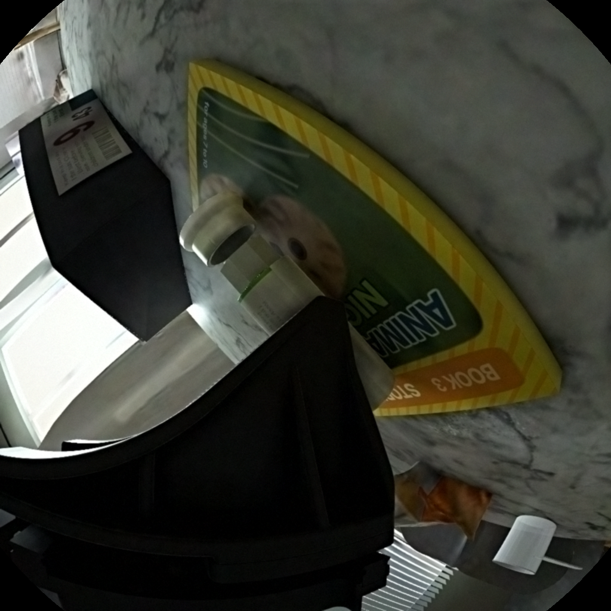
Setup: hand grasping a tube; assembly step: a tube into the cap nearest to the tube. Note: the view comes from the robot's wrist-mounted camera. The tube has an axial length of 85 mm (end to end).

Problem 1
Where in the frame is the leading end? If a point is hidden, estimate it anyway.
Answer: [241, 254]
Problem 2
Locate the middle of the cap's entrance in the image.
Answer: [232, 245]
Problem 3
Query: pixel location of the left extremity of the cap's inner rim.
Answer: [211, 265]
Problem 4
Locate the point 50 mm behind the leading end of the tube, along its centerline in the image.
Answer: [320, 340]
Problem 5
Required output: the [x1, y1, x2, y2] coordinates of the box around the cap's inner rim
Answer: [210, 224, 254, 265]
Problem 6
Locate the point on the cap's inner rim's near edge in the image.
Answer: [226, 238]
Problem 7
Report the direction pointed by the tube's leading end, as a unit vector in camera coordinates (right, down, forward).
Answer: [-0.67, -0.74, -0.05]
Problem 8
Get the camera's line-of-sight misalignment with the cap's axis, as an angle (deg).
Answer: 73.6°
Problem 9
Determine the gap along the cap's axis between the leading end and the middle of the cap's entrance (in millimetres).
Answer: 6.4 mm
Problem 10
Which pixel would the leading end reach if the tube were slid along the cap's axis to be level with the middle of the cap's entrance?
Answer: [232, 244]
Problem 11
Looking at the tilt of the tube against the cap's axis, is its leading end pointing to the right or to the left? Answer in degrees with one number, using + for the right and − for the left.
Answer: +0.3
